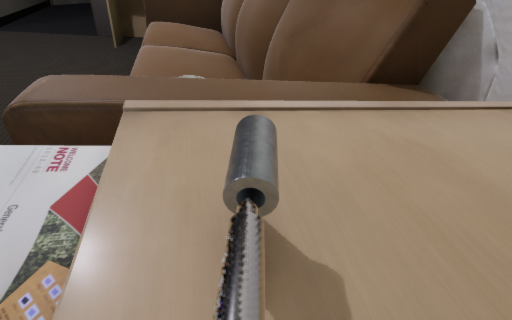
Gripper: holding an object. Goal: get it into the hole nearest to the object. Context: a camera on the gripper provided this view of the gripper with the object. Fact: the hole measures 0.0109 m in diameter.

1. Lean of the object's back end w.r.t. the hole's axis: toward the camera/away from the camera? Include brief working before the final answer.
Leading end at (248, 199)
30 mm back along its center line: (241, 285)
If it were straight, that would be at (238, 299)
The difference has a component of 12.4 px toward the camera
At about 2.57 px/mm, that's 12.4 / 2.57 = 4.8 mm
Its back end leans asin(4.8 / 30) = 9° that way, so its leading end points away from the camera
Final answer: toward
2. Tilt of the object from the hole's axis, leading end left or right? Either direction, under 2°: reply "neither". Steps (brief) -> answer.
Leading end at (248, 199)
30 mm back along its center line: (241, 285)
If it were straight, that would be at (238, 299)
The difference has a component of 1.5 px right
At about 4.88 px/mm, that's 1.5 / 4.88 = 0.3 mm
Its back end leans asin(0.3 / 30) = 1° that way, so its leading end points left
Final answer: neither
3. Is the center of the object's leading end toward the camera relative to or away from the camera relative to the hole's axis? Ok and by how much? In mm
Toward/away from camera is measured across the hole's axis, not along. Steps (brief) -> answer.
Leading end at (248, 199), hole at (250, 198)
Gap along the axis ≈ 14.7 mm
Pushed straight in, it lands at (250, 169)
Its miss has a component of 29.4 px toward the camera
Scale that way ≈ 2.13 px/mm
Offset = 29.4 / 2.13 = 13.8 mm
Final answer: 13.8 mm toward
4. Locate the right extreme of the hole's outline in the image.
(265, 200)
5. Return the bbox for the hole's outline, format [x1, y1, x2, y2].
[236, 187, 265, 209]
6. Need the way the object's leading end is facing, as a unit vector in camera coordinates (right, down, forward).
[0.02, -0.45, 0.89]
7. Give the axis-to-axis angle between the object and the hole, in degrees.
9
